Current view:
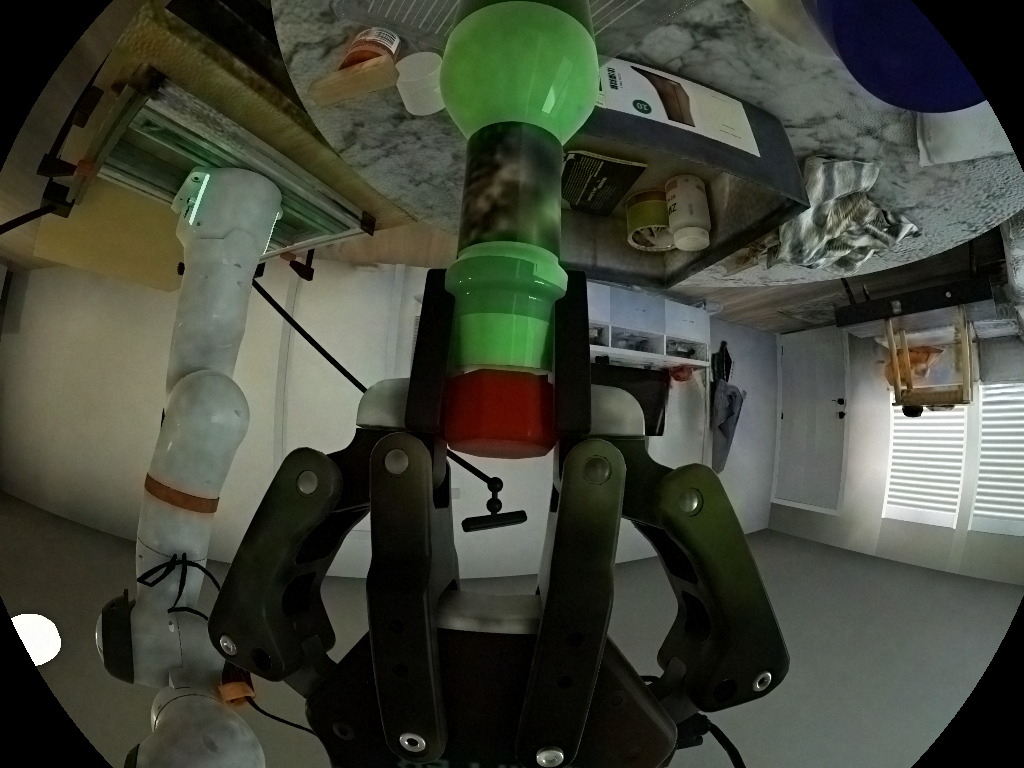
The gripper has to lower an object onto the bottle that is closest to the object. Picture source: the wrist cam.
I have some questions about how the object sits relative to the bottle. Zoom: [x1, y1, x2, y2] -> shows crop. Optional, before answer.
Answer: [400, 310, 600, 510]
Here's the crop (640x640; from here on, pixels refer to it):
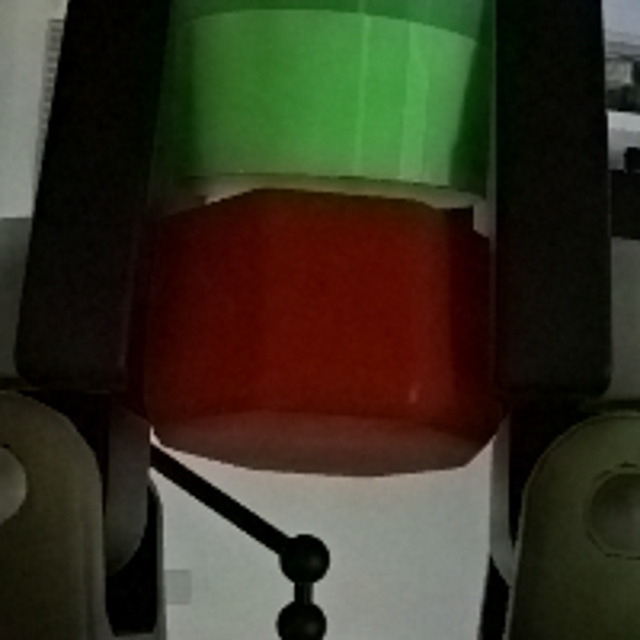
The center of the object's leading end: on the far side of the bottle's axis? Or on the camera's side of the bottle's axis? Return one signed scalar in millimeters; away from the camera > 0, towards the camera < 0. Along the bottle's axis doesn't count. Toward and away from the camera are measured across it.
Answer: 0
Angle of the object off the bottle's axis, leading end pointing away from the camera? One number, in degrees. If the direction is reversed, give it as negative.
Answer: 18
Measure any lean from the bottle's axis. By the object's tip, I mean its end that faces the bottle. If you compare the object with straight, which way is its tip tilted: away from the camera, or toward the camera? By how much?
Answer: Away from the camera, 18 degrees
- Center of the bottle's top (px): (328, 194)
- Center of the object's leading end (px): (328, 257)
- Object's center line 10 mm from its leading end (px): (320, 397)
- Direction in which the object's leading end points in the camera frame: [0.04, -0.93, 0.37]
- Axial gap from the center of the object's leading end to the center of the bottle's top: 4 mm
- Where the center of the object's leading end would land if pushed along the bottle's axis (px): (331, 195)
